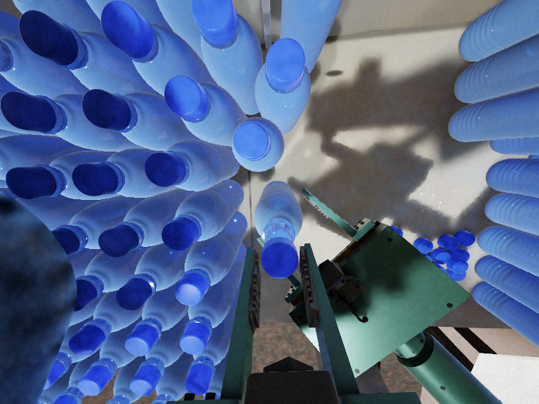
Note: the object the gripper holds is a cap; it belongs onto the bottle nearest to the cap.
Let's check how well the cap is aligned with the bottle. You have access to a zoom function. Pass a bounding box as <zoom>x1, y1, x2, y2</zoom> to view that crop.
<zoom>250, 210, 350, 310</zoom>
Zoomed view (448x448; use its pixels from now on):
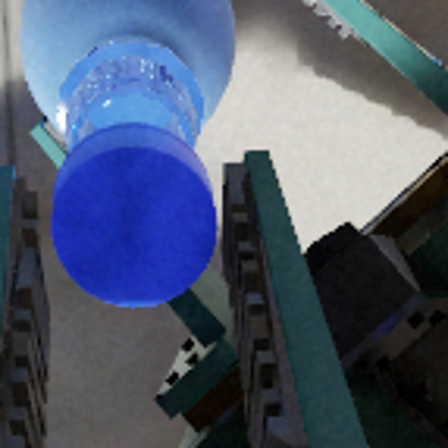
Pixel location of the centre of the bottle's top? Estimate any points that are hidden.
[131, 144]
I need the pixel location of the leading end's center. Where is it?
[132, 199]
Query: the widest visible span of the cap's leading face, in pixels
159
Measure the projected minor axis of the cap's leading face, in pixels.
151
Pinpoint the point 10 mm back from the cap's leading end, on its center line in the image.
[133, 222]
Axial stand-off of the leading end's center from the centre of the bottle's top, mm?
11.0 mm
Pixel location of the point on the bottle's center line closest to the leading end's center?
[132, 172]
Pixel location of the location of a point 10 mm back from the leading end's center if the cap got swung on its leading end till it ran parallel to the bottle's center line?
[133, 229]
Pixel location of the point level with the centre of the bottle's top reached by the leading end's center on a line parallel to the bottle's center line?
[131, 169]
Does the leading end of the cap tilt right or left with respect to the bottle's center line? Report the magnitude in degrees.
0.4 degrees left
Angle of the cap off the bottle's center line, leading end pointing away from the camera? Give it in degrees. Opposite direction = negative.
7.5
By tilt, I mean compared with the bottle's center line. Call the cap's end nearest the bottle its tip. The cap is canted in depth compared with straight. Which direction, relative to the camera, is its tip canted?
Away from the camera
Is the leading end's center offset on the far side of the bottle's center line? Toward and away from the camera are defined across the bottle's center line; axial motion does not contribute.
Yes
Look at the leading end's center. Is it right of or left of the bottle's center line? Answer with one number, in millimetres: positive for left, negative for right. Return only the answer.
0.2
